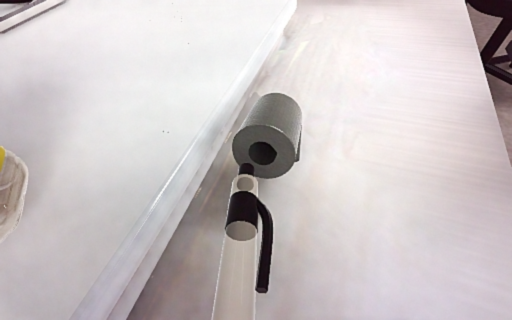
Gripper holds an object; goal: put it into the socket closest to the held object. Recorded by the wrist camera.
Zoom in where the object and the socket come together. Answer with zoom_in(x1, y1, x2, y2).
zoom_in(170, 70, 330, 230)
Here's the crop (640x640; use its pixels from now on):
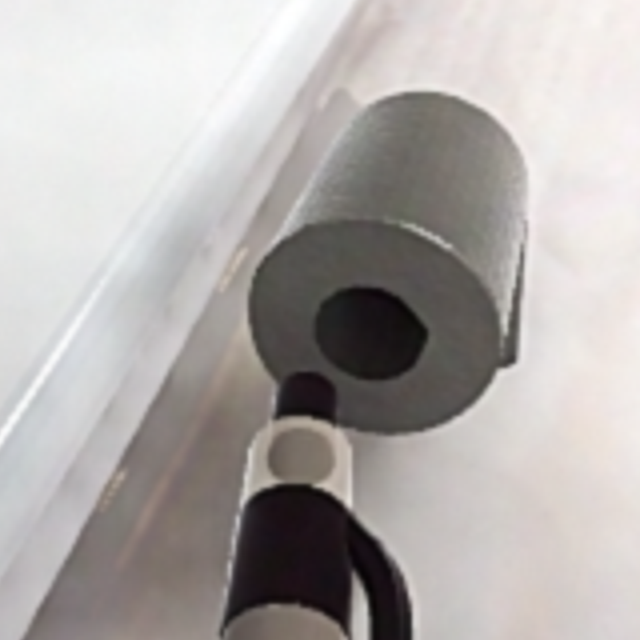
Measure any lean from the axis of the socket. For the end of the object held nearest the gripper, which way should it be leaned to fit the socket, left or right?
left
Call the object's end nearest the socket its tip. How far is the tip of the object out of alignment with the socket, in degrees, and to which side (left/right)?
11 degrees, left
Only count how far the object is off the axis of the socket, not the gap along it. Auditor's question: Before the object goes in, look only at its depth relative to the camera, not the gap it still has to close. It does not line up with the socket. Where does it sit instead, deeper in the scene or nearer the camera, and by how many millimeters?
Nearer the camera, 3.4 mm
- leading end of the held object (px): (306, 395)
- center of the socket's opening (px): (371, 335)
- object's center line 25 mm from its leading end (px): (291, 565)
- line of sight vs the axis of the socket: 36°
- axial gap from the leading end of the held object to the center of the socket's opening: 19.7 mm
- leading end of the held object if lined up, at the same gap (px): (335, 430)
